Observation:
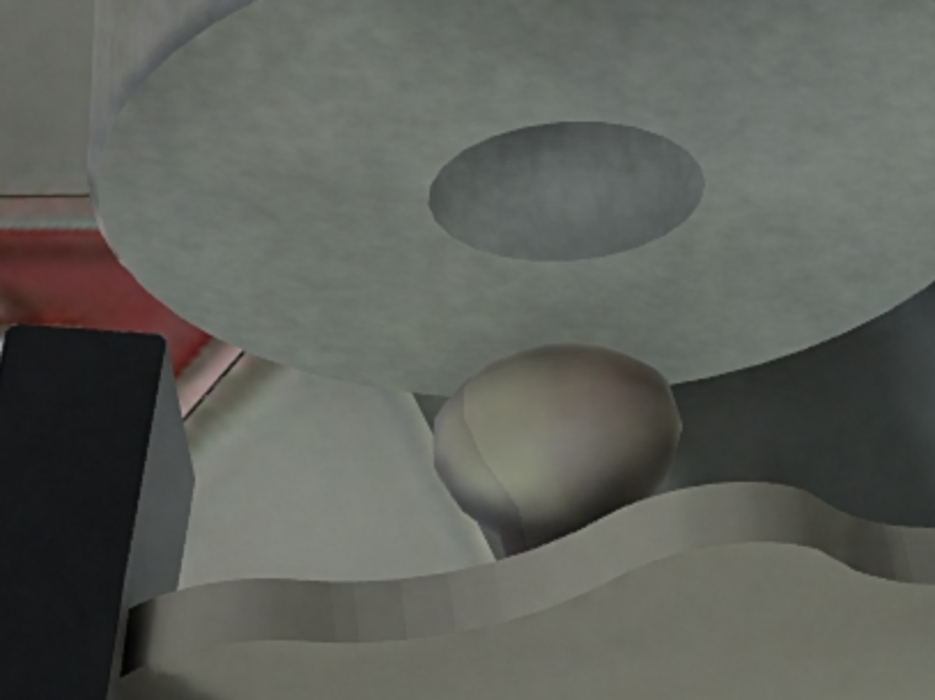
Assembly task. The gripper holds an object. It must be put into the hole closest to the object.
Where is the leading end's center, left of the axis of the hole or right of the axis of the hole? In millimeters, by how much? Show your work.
Leading end at (546, 374), hole at (567, 194)
Gap along the axis ≈ 12.7 mm
Pushed straight in, it lands at (533, 160)
Its miss has a component of 31.3 px left
Scale that way ≈ 18.52 px/mm
Offset = 31.3 / 18.52 = 1.7 mm
=> left, 1.7 mm
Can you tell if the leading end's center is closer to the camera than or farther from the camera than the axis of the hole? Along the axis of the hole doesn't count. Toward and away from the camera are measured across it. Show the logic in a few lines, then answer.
Leading end at (546, 374), hole at (567, 194)
Gap along the axis ≈ 12.7 mm
Pushed straight in, it lands at (533, 160)
Its miss has a component of 35.8 px closer to the camera
Scale that way ≈ 9.39 px/mm
Offset = 35.8 / 9.39 = 3.8 mm
=> closer
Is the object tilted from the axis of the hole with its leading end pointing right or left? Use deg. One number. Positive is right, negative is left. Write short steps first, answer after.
Leading end at (546, 374)
10 mm back along its center line: (576, 553)
If it were straight, that would be at (557, 558)
The difference has a component of 19.4 px right
At about 20.51 px/mm, that's 19.4 / 20.51 = 0.9 mm
Its rear end leans asin(0.9 / 10) = 5° that way, so its leading end points left
=> -5
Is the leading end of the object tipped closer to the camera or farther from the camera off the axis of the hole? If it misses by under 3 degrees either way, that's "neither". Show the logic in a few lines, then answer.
If it were straight, the object would be seen about 64° from end-on
It's seen about 62° from end-on
Its rear end leans 64 - 62 = 2° closer to the camera, so its leading end points farther from the camera
=> neither
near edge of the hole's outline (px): (563, 121)
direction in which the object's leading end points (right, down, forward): [-0.18, -0.80, 0.57]
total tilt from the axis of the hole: 6 degrees
